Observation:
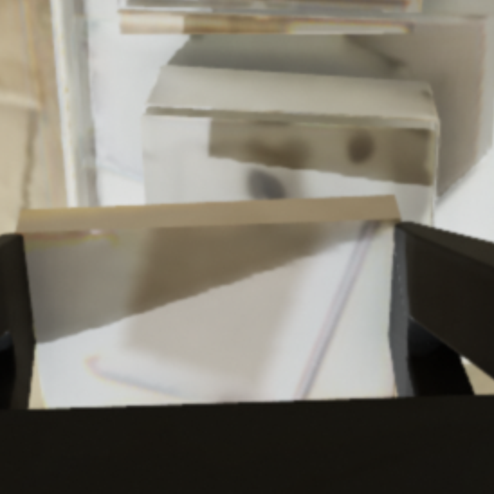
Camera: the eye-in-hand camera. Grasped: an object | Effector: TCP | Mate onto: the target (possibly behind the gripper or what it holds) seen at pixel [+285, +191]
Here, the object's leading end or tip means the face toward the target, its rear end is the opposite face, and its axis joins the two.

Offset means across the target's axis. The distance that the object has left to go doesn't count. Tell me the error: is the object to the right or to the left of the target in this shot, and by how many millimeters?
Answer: To the left, 4.1 millimeters

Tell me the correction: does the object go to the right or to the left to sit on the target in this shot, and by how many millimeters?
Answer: To the right, 4.1 millimeters

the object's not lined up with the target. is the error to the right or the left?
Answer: to the left

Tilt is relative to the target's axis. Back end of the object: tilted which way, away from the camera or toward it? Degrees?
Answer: Away from the camera, 3°

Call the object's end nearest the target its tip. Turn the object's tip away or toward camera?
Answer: away

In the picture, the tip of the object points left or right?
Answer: left

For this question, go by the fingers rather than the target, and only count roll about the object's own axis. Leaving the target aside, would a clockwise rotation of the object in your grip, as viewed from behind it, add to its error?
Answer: No

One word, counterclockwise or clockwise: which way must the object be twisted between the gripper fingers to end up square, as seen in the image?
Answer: clockwise

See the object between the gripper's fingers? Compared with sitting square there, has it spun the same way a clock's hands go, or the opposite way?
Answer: It has spun the opposite way to a clock's hands, by 2°.

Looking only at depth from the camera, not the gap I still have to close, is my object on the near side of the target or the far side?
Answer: It's on the far side.
